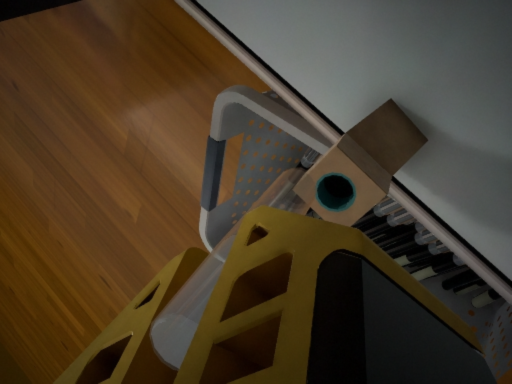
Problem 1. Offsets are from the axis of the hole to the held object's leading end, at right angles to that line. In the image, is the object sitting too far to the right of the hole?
No
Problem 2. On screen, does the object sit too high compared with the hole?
Yes
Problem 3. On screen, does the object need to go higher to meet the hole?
No
